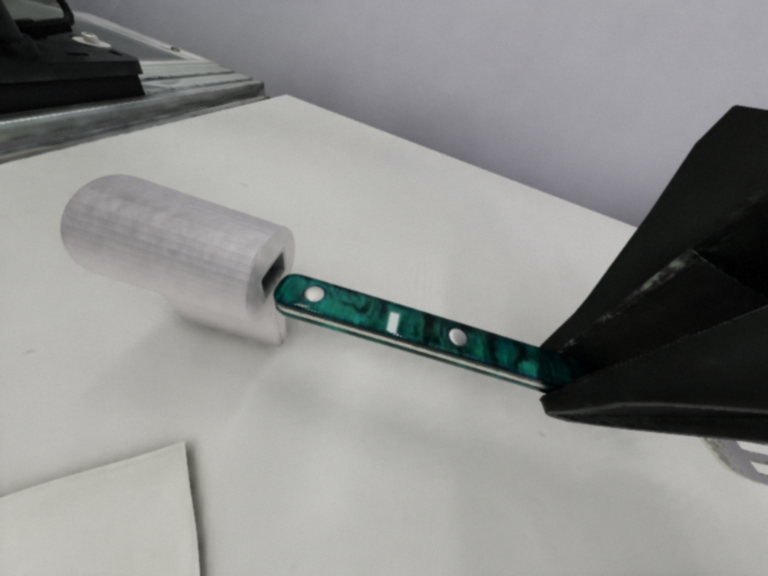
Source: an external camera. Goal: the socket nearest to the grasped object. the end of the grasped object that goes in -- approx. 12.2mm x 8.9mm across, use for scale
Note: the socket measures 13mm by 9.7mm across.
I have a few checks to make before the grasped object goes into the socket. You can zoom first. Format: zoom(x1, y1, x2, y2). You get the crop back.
zoom(190, 180, 420, 410)
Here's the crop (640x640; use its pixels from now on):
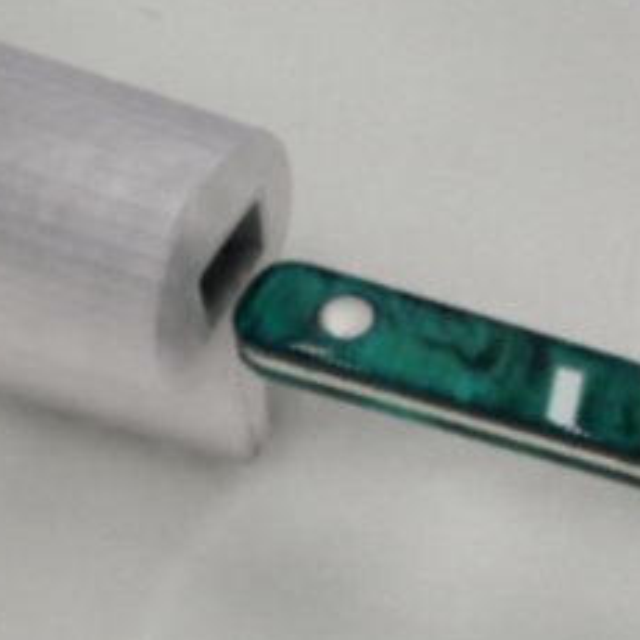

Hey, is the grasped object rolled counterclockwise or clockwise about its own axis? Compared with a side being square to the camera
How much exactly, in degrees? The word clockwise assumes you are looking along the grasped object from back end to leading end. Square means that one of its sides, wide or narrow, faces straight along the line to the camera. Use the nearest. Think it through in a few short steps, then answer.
Across its leading end, its midline runs from [224, 341] to [265, 277]
Square to the camera, that would run from [230, 349] to [260, 268]
So it's rolled about 31° clockwise
=> Clockwise, 31°

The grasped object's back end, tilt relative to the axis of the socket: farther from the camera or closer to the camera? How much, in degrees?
Closer, 2°

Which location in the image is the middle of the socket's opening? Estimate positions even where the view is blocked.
[234, 264]

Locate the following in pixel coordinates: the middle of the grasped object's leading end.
[245, 308]

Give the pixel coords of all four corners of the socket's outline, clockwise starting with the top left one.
[258, 195], [263, 252], [209, 333], [197, 278]

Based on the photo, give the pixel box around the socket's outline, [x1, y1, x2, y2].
[197, 195, 263, 333]

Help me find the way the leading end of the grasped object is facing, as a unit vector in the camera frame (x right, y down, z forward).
[-0.95, -0.29, -0.04]

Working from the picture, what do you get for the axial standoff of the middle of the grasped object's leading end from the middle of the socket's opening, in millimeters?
2.3 mm

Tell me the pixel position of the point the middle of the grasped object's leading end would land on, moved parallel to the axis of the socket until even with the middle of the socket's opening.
[226, 302]

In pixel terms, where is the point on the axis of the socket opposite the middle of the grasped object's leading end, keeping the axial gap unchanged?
[254, 270]
